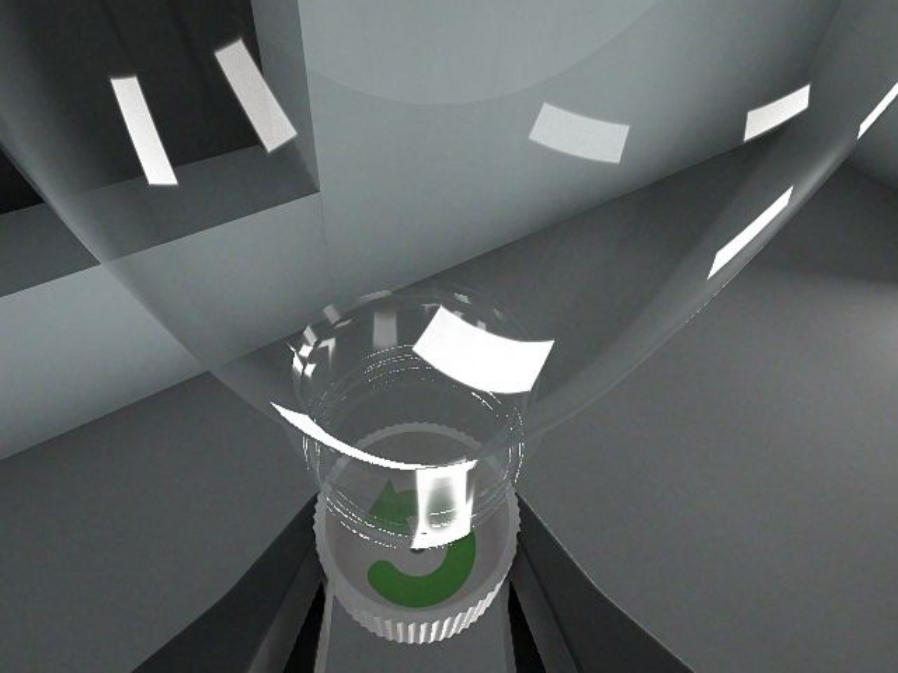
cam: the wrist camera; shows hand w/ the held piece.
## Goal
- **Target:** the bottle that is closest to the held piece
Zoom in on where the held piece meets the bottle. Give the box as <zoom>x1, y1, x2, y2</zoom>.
<zoom>260, 260, 650, 650</zoom>
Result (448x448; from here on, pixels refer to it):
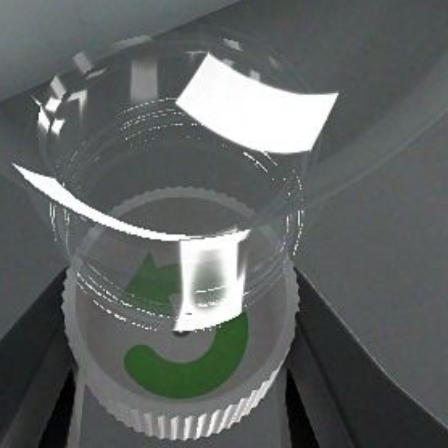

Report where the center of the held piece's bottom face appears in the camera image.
[182, 290]

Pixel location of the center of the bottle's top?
[178, 225]

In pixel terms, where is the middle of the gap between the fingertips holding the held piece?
[181, 295]

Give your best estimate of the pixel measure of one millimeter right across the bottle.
8.1

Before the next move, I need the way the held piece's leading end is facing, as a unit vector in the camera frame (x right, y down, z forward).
[0.05, -0.60, -0.80]

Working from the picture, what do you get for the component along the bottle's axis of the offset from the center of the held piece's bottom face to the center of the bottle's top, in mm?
11

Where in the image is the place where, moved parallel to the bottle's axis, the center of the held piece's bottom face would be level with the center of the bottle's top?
[183, 248]

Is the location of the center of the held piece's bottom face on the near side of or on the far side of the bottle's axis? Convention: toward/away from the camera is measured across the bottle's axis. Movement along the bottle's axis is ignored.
near side

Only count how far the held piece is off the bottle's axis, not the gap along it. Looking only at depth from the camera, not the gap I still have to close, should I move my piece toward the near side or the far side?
Toward the far side.

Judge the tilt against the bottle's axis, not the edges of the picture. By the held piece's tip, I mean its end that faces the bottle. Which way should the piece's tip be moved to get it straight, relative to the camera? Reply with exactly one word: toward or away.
away

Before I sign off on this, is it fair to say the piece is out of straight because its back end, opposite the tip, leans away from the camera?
Yes

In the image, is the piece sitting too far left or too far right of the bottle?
Right

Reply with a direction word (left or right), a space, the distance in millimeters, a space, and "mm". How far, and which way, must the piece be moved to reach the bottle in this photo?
left 1 mm
